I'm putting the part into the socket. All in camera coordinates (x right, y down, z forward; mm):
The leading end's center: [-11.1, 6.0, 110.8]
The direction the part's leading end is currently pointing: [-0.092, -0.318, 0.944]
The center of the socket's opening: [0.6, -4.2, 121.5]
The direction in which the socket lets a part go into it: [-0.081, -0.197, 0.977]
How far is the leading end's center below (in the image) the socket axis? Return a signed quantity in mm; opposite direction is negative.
7.8

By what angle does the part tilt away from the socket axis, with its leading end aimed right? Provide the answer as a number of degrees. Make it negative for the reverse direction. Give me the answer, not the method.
-1

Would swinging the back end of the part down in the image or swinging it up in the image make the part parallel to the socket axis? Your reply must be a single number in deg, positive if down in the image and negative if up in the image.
-7

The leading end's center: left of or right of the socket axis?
left
